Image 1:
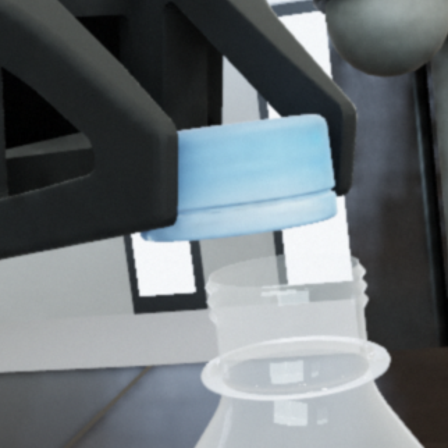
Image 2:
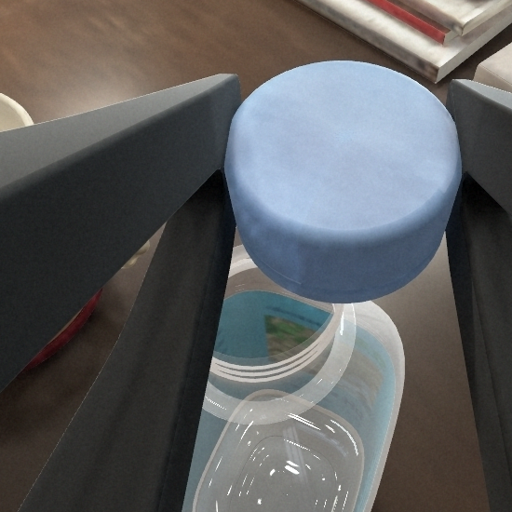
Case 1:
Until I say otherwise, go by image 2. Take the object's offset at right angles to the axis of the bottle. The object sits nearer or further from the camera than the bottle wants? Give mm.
Further, 5.6 mm.
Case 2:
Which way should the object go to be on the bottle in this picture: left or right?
left
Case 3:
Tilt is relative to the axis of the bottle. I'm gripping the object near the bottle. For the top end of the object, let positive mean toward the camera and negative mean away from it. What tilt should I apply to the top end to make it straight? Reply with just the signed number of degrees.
-3
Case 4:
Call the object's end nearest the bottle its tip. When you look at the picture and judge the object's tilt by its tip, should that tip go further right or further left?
The tip should go further left.
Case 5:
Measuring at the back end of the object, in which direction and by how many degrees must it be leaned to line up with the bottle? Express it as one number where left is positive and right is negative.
-2°
